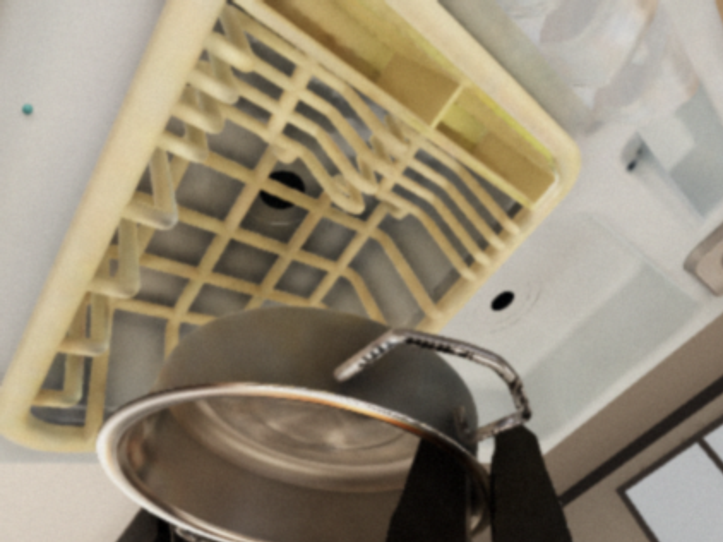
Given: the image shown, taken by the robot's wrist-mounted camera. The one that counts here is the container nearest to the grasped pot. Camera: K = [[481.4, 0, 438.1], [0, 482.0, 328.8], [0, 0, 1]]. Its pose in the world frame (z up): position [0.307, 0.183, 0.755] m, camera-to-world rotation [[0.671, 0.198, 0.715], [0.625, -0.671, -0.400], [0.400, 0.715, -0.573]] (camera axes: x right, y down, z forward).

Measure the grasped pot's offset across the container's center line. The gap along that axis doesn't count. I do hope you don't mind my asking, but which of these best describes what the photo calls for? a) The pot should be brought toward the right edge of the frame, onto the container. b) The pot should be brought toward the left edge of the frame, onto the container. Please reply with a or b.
a

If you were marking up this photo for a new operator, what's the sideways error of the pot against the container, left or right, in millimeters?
Left, 4 mm

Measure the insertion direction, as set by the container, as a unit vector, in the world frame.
[0.00, 0.00, -1.00]

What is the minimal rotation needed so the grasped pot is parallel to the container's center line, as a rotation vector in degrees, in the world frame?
[-15, 23, 0]

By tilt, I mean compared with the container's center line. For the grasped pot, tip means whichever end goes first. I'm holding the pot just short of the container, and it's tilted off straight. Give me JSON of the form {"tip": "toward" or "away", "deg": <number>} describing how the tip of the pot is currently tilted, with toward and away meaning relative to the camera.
{"tip": "away", "deg": 5}

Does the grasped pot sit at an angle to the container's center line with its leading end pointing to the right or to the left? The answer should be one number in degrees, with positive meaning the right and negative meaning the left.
27

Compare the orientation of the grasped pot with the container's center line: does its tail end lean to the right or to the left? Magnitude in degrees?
27° left

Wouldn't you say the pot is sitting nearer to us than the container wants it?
No

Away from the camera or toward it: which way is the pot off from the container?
away
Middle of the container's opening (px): [307, 301]
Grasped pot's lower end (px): [329, 404]
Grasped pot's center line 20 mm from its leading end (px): [314, 464]
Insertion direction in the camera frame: [-0.40, -0.72, 0.57]
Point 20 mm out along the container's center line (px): [322, 344]
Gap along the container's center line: 37 mm
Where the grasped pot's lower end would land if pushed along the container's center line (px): [300, 319]
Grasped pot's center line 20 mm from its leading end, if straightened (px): [348, 461]
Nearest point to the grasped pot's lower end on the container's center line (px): [337, 386]
